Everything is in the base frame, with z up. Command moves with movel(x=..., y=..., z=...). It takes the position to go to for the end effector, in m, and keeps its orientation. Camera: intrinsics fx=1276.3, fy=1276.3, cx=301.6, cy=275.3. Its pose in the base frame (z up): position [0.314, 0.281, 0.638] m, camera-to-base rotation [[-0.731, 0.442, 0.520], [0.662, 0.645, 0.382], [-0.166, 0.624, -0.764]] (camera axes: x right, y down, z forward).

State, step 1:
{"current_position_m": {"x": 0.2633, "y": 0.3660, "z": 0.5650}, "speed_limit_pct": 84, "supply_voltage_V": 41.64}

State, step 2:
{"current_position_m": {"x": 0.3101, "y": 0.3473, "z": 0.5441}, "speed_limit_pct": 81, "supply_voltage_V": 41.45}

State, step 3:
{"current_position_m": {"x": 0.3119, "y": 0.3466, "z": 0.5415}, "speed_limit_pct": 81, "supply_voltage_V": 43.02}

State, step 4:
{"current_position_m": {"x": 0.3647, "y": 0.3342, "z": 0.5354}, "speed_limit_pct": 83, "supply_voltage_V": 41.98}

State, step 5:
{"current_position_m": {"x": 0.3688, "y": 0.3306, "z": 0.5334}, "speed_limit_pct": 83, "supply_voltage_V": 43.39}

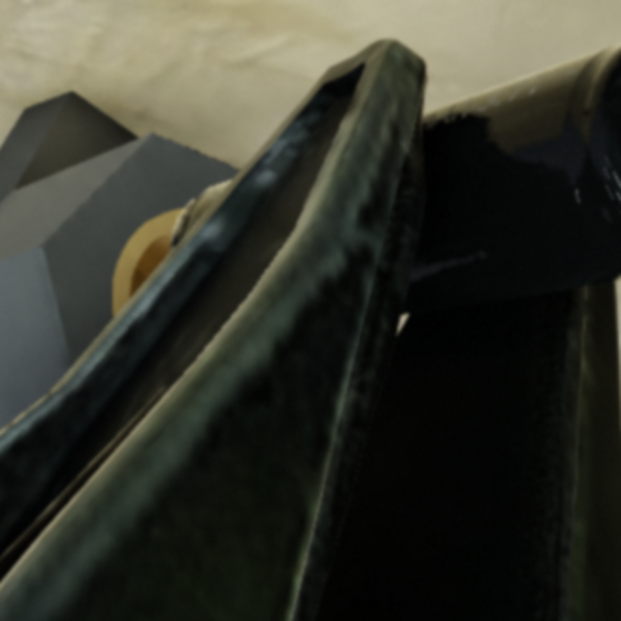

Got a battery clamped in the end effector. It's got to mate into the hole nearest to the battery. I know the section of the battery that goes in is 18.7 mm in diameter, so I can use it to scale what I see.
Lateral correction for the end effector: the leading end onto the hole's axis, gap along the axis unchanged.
movel(x=0.3681, y=0.3371, z=0.5320)

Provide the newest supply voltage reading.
43.39 V

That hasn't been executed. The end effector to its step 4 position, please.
movel(x=0.3647, y=0.3342, z=0.5354)

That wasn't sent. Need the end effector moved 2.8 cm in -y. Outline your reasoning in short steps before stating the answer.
Now at {"x": 0.3688, "y": 0.3306, "z": 0.5334}
Move by {"x": 0.0000, "y": -0.0280, "z": 0.0000}
x: 0.3688 + 0.0000 = 0.3688
y: 0.3306 - 0.0280 = 0.3026
z: 0.5334 + 0.0000 = 0.5334
Final answer: movel(x=0.3688, y=0.3026, z=0.5334)
